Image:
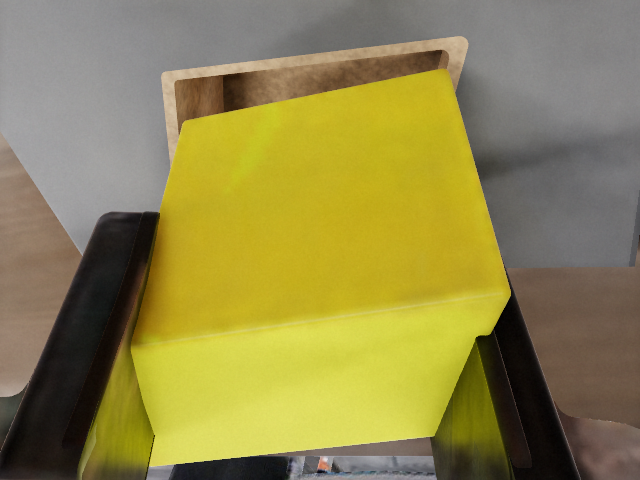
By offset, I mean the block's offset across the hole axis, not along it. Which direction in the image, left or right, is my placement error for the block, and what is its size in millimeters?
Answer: Right, 1.8 mm
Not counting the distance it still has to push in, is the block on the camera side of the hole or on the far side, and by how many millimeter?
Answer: On the camera side, 3.3 mm.
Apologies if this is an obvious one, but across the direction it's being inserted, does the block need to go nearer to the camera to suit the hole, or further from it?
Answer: further
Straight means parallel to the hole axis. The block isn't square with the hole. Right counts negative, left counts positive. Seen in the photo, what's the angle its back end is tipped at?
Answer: -12°
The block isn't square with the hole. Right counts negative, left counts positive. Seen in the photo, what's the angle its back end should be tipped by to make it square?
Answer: 12°
